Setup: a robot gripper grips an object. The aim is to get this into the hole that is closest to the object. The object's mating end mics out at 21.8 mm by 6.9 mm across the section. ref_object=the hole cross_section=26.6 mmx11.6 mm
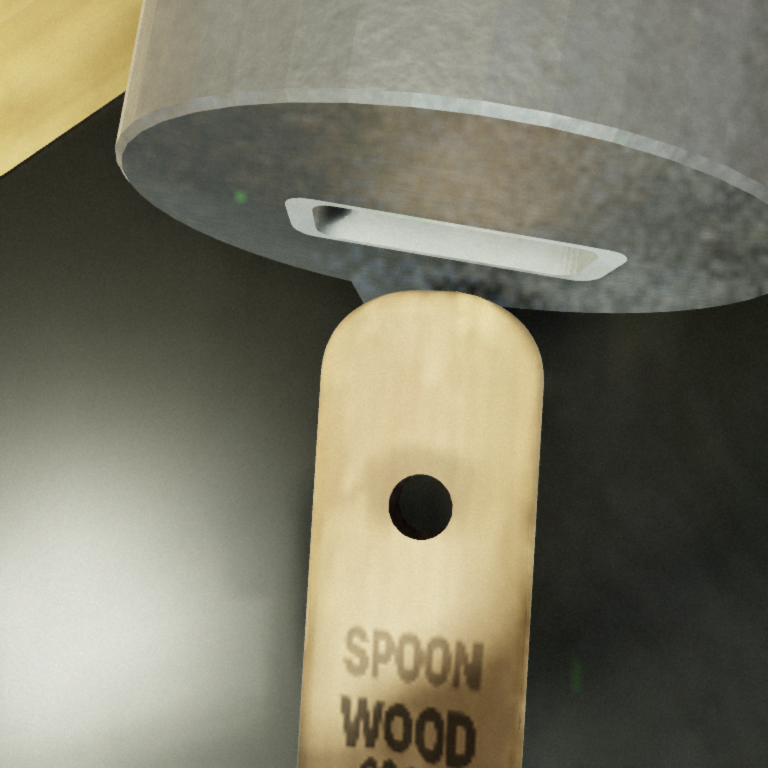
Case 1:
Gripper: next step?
Swing the object's rear end 6° left, pivoting on its leading end. Roll it 12° clockwise, as seen from its rear end. Shift the object 4 mm closer to the camera. Then push it straight in.
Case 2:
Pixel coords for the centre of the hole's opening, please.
(451,242)
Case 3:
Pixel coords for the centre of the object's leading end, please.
(436,293)
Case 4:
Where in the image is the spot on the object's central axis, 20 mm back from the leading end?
(424,494)
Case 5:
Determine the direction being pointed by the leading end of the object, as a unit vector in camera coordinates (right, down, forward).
[0.06, -1.00, 0.05]
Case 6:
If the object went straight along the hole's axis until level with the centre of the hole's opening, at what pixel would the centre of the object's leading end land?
(443,251)
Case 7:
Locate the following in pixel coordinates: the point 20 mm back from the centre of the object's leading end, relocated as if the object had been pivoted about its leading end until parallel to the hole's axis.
(404,492)
